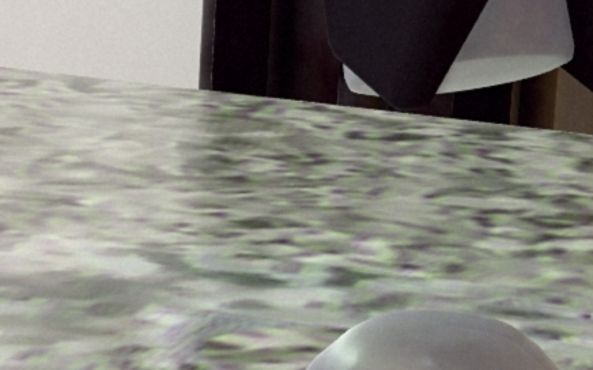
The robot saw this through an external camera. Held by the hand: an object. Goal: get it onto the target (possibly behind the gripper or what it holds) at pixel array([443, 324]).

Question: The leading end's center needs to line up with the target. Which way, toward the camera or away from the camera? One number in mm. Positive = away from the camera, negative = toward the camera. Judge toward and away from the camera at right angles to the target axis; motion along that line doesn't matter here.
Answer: 0.2
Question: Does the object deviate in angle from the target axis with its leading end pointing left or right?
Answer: right
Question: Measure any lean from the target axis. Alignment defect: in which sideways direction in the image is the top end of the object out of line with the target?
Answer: Left
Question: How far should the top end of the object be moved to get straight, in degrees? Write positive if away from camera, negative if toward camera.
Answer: -18°
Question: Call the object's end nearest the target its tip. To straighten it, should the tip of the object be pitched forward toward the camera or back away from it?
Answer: The tip should be pitched back away from the camera.
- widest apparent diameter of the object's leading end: 231 px
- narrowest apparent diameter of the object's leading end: 33 px
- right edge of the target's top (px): [528, 330]
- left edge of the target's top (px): [358, 318]
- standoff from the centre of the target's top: 25.5 mm
